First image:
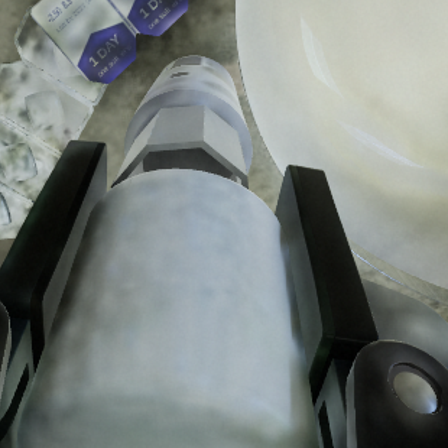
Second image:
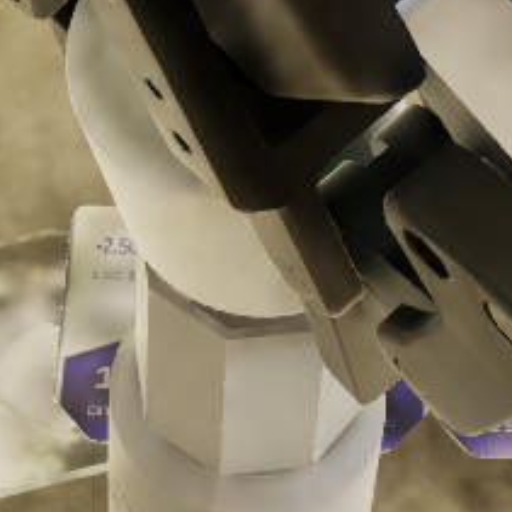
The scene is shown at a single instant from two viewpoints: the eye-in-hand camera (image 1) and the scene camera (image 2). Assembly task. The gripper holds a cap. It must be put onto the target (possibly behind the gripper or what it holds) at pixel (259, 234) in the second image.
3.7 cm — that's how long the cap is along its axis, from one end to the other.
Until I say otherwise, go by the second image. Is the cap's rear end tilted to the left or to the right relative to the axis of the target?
left
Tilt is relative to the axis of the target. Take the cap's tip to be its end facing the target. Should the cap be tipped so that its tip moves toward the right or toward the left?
Its tip should move toward the left.
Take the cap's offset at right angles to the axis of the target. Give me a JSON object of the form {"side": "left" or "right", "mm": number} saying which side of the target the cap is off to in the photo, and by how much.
{"side": "right", "mm": 1}
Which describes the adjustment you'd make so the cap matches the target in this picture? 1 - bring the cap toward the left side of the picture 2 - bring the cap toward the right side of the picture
1
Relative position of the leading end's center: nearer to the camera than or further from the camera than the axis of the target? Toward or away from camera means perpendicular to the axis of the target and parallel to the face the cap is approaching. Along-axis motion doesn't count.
nearer
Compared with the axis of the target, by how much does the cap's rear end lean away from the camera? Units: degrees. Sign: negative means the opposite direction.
-10
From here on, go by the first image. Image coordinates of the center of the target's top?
[180, 207]
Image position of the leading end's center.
[185, 243]
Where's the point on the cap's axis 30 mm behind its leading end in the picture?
[165, 421]
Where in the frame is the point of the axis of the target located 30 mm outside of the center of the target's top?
[169, 298]
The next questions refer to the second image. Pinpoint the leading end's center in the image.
[270, 180]
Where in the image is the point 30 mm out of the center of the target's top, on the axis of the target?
[269, 85]
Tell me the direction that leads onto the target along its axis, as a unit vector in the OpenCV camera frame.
[-0.02, 0.58, 0.81]
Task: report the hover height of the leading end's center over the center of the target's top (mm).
13 mm
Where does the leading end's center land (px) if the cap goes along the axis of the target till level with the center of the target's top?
[266, 244]
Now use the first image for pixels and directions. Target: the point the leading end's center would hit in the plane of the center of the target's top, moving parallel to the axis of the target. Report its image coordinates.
[188, 210]
